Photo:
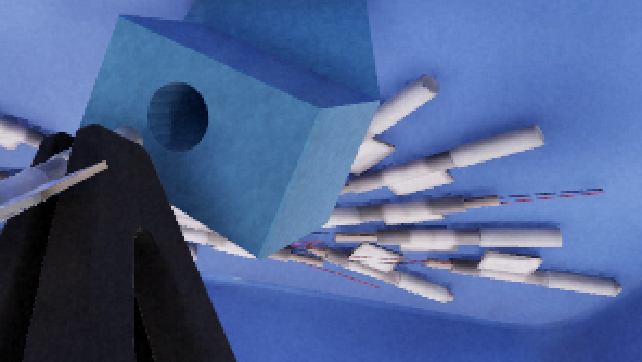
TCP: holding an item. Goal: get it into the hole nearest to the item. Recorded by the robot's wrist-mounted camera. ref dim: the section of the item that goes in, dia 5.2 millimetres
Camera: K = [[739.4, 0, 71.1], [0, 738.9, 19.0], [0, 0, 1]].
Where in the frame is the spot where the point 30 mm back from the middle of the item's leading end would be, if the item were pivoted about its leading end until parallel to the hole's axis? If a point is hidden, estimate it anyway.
(7, 160)
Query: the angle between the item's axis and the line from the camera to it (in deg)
31 deg
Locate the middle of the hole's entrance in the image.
(177, 116)
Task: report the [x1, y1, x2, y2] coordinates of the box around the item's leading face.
[114, 125, 143, 156]
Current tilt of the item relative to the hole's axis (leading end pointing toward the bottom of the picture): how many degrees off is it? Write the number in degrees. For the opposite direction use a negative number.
-8
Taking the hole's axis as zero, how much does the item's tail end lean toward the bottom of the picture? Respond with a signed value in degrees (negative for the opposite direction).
8
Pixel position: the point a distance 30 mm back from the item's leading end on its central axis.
(20, 191)
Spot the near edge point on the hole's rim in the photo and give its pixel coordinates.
(208, 112)
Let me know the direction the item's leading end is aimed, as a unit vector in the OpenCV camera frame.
[0.53, -0.07, 0.85]
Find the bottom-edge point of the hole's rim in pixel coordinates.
(182, 151)
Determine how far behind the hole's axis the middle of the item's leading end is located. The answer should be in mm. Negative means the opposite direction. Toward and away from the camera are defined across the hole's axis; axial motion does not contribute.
8
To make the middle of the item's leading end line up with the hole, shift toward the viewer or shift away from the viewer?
toward
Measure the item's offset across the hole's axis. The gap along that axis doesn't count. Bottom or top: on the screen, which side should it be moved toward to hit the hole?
top
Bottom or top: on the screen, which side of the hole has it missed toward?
bottom
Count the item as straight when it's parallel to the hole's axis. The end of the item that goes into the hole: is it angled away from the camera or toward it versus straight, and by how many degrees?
Away from the camera, 3°
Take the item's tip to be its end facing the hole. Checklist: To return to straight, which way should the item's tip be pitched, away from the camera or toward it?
The tip should be pitched 3° toward the camera.
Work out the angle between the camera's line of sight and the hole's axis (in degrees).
28 deg
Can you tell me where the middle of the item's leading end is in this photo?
(129, 141)
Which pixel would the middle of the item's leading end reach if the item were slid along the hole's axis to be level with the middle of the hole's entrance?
(139, 139)
